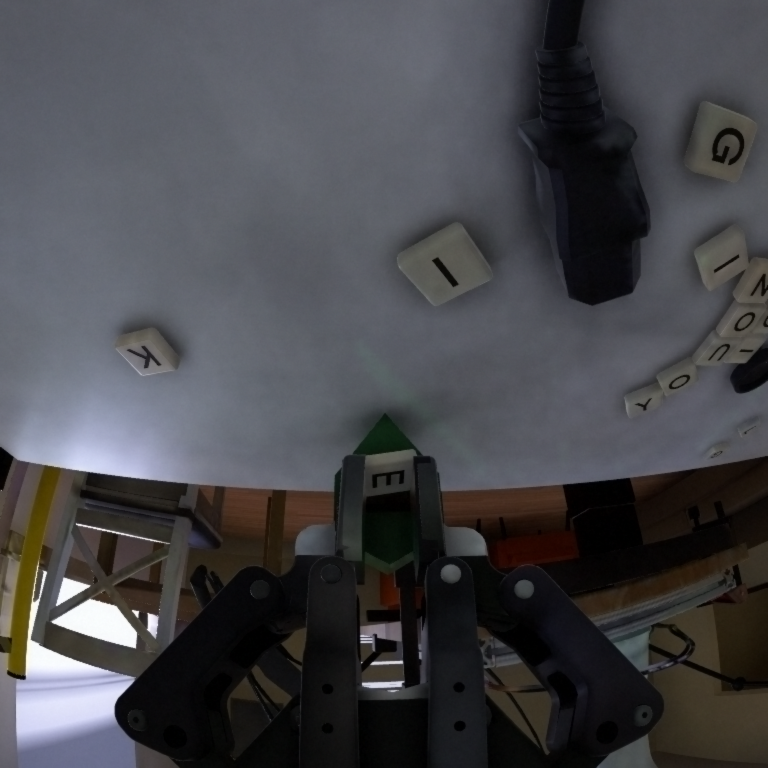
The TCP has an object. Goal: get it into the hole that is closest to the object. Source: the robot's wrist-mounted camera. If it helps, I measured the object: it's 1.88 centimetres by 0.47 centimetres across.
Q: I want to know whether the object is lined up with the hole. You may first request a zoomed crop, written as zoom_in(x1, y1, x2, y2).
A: zoom_in(340, 430, 440, 530)
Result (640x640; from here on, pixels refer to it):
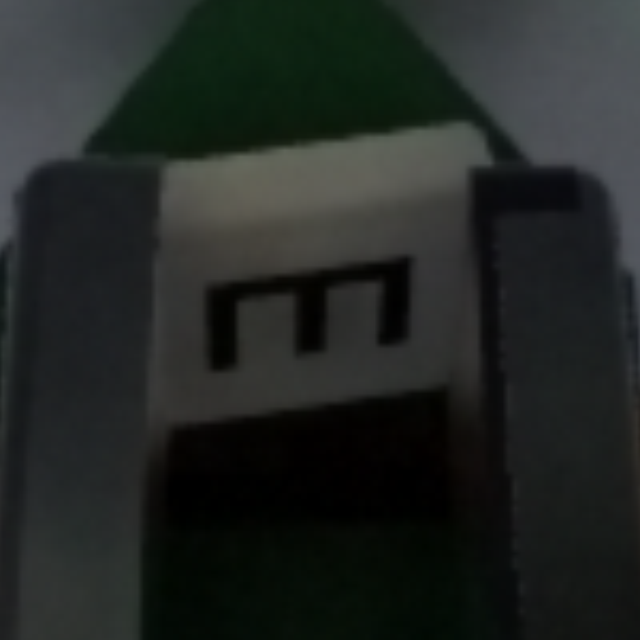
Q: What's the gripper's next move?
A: Swing the object's tail end 14° toward the viewer, pivoting on its leading end. Roll it 9° clockwise, as seen from its tail end. Shift the object 4 mm toward the viewer. Then guide it straight in.
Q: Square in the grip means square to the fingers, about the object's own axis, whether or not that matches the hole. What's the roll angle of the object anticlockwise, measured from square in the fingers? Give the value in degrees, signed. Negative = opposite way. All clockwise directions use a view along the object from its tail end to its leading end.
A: 11
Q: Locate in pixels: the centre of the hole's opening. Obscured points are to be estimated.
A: (307, 467)
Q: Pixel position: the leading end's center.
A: (311, 378)
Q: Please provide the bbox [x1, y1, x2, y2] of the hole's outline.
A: [128, 409, 489, 522]
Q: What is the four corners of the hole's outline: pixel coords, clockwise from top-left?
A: (128, 417), (483, 409), (489, 514), (128, 522)
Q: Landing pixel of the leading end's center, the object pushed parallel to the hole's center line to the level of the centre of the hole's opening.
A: (309, 394)
